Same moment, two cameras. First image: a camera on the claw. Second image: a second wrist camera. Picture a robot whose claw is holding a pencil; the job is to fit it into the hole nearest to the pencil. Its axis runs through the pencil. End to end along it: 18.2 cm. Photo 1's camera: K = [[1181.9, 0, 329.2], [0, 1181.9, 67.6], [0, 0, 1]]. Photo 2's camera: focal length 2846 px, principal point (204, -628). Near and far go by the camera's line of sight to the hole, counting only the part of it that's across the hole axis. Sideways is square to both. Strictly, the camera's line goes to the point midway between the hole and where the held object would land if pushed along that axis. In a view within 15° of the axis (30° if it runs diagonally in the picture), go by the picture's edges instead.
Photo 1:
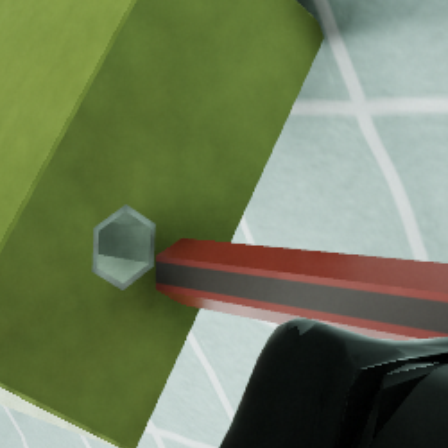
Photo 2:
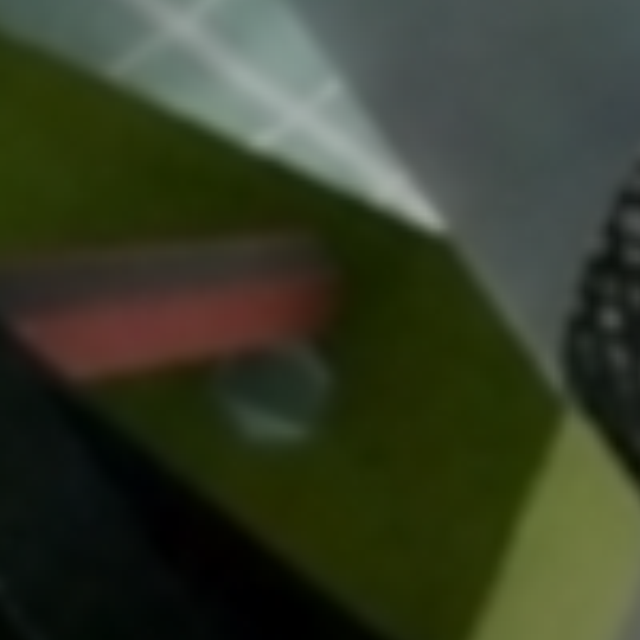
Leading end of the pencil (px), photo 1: (181, 271)
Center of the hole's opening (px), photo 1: (124, 247)
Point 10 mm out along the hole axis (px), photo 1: (175, 255)
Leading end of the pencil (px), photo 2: (293, 284)
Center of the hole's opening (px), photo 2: (274, 383)
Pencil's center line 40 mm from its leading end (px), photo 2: (80, 314)
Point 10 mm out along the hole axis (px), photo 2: (232, 362)
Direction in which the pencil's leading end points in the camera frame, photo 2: [0.35, 0.25, 0.90]
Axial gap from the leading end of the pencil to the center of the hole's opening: 3.5 mm
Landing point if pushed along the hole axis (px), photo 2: (306, 293)
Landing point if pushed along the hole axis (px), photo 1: (164, 268)
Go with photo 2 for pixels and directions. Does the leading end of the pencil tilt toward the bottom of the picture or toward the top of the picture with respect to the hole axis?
Up
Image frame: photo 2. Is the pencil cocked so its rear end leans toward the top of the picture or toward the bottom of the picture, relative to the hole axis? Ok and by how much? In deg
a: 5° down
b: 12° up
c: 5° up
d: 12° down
d
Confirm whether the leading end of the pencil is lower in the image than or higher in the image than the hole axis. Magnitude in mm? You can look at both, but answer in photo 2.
Higher, 6.7 mm
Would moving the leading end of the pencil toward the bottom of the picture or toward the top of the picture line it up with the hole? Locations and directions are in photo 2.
Down
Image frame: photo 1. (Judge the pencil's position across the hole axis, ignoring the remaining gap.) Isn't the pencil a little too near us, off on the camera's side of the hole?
No
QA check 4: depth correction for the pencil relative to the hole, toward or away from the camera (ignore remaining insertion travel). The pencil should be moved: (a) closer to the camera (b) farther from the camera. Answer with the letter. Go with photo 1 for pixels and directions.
a
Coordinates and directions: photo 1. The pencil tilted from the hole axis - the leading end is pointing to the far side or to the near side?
Far side
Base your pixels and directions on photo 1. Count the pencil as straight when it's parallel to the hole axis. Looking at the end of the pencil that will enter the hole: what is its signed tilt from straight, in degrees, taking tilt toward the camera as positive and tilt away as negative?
-12°
